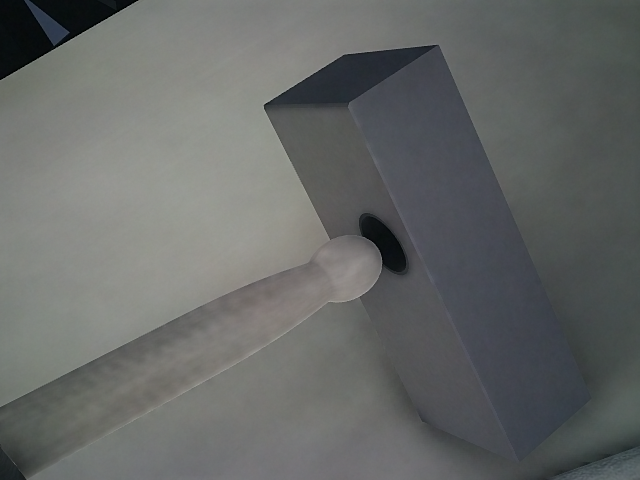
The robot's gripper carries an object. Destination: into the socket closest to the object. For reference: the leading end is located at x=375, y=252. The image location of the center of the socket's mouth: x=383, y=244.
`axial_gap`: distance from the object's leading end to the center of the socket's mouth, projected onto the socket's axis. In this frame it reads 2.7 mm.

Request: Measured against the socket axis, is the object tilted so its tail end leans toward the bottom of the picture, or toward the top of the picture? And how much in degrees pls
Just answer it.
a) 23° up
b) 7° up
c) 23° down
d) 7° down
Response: b
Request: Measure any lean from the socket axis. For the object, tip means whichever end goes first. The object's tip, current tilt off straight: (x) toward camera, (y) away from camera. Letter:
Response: y
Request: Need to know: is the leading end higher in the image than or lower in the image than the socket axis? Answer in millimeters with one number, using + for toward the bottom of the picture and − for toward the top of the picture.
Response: 0.4
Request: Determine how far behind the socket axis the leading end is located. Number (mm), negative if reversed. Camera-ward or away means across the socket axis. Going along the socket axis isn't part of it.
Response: 0.3
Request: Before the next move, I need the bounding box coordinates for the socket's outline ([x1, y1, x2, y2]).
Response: [361, 216, 406, 272]
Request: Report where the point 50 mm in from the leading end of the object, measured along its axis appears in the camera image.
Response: x=200, y=344
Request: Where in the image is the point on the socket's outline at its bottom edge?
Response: x=402, y=271
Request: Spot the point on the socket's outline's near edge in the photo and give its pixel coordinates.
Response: x=394, y=236
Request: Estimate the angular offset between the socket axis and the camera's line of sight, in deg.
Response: 66°
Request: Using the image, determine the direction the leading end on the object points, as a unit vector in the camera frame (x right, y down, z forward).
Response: [0.76, -0.38, 0.52]
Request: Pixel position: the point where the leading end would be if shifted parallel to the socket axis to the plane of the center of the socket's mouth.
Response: x=383, y=245
